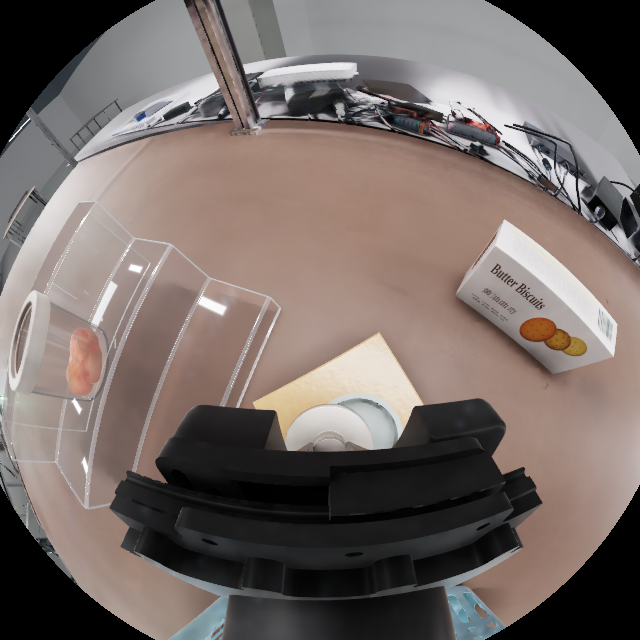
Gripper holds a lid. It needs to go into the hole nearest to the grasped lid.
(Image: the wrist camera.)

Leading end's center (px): (328, 446)
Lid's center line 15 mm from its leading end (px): (329, 450)
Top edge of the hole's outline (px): (356, 398)
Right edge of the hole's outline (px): (397, 436)
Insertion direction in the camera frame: [0.13, 0.32, 0.94]
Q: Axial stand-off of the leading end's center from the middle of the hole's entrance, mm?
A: Can't tell exactly from nearly end-on: roughly 21 to 43 mm. A side view would help.
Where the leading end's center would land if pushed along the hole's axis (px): (331, 441)
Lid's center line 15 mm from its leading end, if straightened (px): (326, 450)
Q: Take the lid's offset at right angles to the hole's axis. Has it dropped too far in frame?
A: Yes
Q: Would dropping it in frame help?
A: No
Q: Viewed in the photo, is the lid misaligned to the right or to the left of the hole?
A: Left
